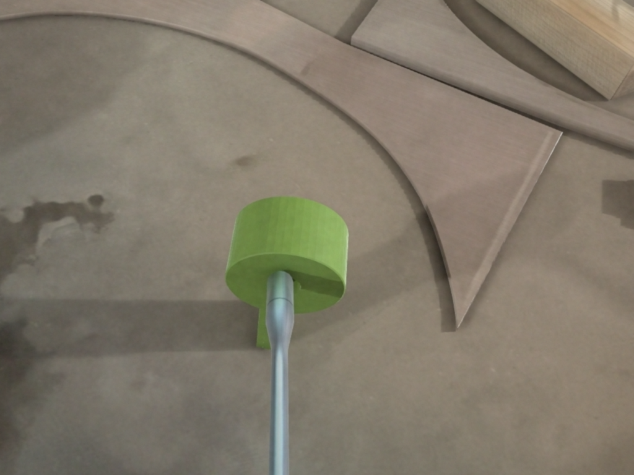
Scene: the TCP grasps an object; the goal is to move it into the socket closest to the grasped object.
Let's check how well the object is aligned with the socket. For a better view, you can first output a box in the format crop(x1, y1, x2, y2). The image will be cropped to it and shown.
crop(200, 220, 350, 370)
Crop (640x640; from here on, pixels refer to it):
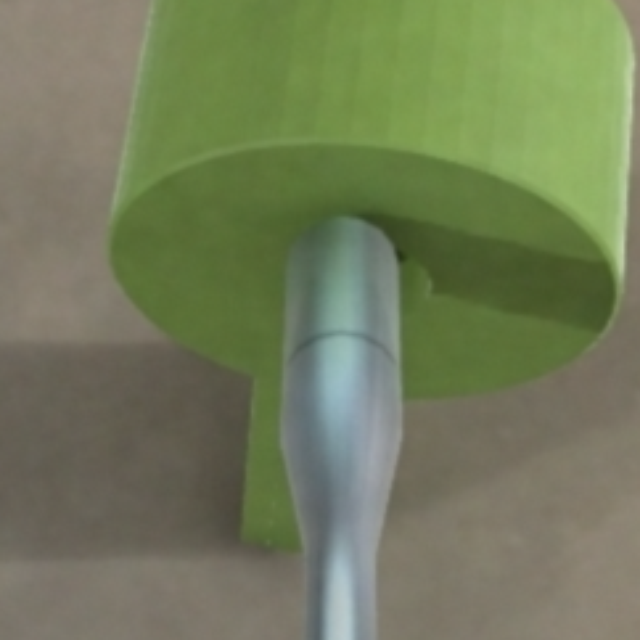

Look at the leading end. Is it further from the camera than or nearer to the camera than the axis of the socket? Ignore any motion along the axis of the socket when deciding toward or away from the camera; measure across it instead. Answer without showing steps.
nearer

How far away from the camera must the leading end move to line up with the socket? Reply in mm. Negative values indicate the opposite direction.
12.1

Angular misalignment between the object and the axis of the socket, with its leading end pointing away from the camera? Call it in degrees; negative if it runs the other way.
20

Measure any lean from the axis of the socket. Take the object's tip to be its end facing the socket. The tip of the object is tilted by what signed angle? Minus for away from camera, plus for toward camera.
-20°

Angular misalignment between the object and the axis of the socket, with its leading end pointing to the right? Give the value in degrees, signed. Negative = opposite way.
-4

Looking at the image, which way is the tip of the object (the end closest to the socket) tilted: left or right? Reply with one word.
left
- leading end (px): (342,266)
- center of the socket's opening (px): (363,282)
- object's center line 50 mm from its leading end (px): (338,580)
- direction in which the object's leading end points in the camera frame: [-0.04, -0.58, 0.81]
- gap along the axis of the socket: 5.0 mm
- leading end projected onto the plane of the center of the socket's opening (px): (346,230)
